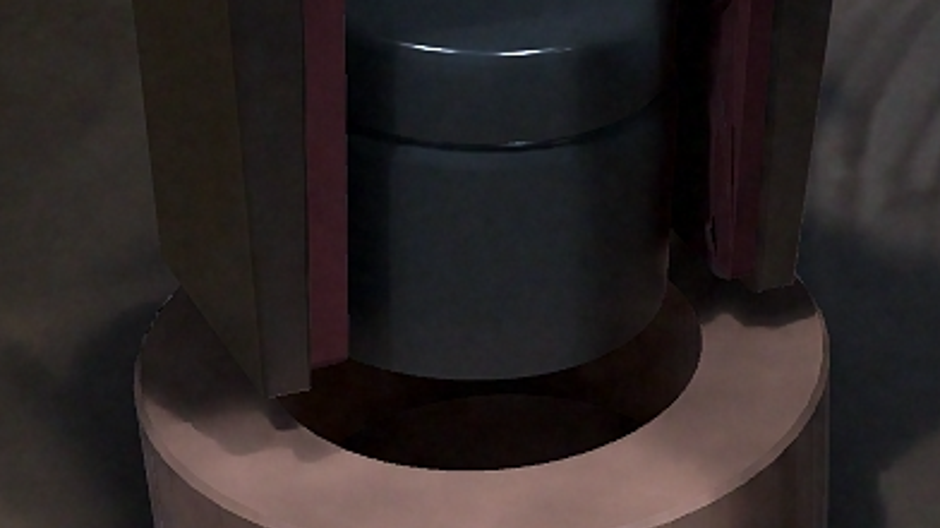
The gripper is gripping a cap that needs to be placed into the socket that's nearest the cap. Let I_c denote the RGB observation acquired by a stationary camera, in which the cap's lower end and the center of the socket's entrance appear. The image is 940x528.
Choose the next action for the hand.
Swing the cap's tail end 5° left, pivoting on its bottom. Shift the cap 1.0 mm right and 4.2 mm to the near side. Then guide it straight in.
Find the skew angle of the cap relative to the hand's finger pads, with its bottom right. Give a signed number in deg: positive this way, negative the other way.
0
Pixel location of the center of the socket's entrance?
(485, 344)
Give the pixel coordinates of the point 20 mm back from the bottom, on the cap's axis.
(472, 39)
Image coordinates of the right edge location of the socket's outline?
(701, 330)
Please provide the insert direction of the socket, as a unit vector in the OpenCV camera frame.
[-0.02, 0.80, 0.60]
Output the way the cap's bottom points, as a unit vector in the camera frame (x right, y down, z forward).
[-0.10, 0.81, 0.57]
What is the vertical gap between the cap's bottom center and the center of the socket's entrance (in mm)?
4.2 mm
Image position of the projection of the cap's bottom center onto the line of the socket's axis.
(481, 298)
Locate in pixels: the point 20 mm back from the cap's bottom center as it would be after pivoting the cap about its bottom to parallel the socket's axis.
(450, 41)
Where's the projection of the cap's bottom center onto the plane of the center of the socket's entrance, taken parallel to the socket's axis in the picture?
(470, 316)
